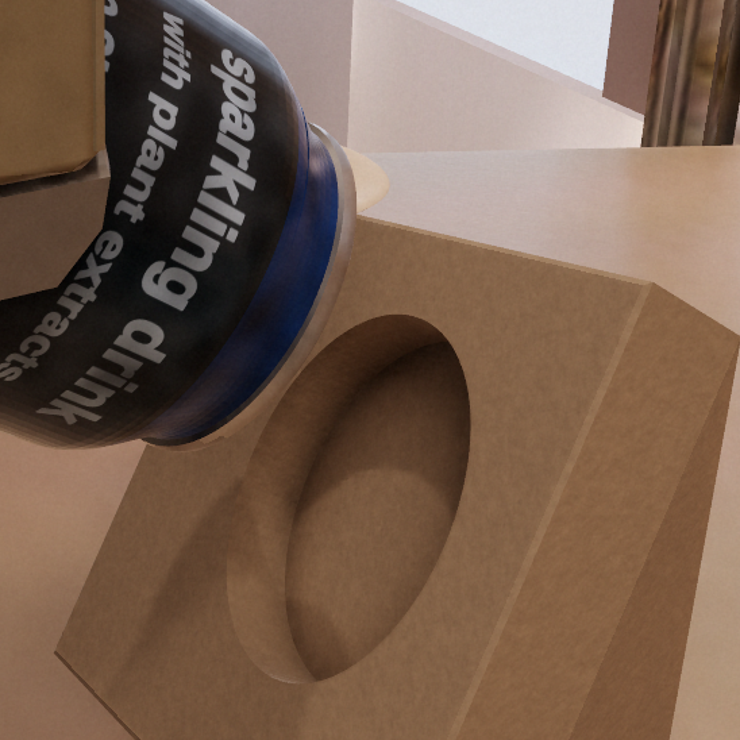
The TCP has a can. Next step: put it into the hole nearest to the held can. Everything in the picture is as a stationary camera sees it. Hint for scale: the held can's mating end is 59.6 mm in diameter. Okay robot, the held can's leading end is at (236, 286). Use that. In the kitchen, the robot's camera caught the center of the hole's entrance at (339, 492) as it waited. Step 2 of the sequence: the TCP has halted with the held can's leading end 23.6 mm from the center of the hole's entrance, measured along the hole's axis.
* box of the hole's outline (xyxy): [226, 314, 469, 682]
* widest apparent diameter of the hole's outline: 388 px
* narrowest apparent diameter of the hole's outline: 211 px
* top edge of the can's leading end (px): (312, 127)
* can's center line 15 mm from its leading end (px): (152, 242)
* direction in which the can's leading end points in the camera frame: [0.60, 0.33, 0.73]
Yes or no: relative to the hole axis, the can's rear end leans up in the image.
yes
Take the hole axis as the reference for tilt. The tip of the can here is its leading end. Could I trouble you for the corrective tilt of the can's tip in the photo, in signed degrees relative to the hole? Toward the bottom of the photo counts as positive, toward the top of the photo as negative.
-2°
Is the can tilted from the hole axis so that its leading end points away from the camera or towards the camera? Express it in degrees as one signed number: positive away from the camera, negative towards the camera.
+4
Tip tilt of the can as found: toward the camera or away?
As found, the tip is tilted 4° away from the camera.
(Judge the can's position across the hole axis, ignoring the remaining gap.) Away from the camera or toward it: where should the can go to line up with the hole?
Toward it
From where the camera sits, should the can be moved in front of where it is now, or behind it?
in front
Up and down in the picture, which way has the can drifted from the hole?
Up
